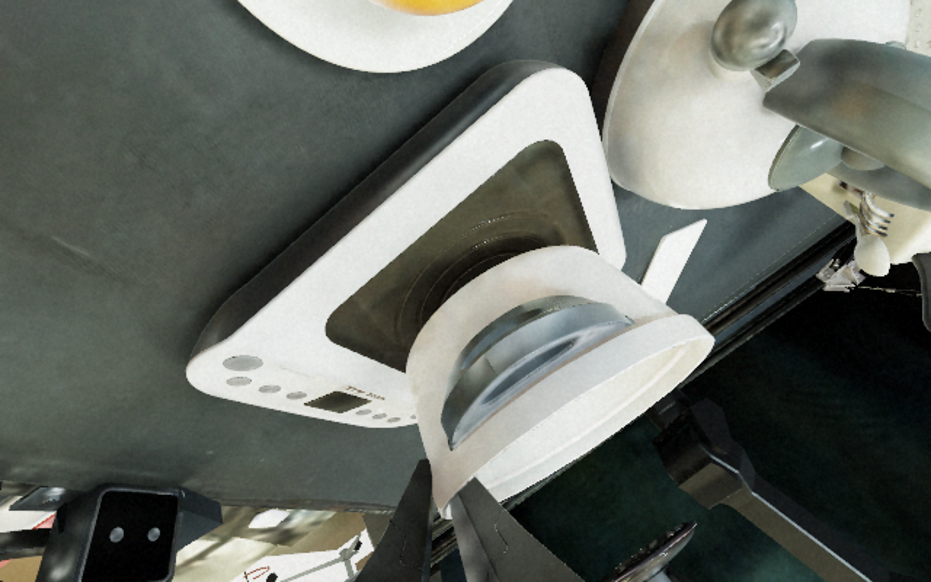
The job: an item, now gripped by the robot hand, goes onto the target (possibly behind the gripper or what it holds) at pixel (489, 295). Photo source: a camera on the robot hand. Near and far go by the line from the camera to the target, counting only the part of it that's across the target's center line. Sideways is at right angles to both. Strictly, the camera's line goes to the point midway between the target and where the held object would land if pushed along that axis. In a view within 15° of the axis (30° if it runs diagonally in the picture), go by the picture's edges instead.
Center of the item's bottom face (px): (503, 322)
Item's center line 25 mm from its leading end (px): (533, 366)
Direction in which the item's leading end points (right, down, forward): [-0.46, -0.71, 0.53]
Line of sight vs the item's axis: 65°
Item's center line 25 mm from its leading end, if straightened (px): (534, 364)
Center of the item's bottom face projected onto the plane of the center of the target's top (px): (489, 303)
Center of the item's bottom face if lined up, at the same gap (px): (503, 314)
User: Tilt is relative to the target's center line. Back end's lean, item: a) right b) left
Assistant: b
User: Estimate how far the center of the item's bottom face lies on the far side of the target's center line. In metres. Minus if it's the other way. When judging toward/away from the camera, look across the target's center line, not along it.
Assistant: 0.006
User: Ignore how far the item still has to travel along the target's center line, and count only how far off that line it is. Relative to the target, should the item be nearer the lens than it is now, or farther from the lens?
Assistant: Nearer
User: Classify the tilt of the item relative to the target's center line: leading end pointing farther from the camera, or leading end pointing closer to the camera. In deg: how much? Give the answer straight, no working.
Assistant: 3° closer
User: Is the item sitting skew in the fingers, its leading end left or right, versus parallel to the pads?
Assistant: Left
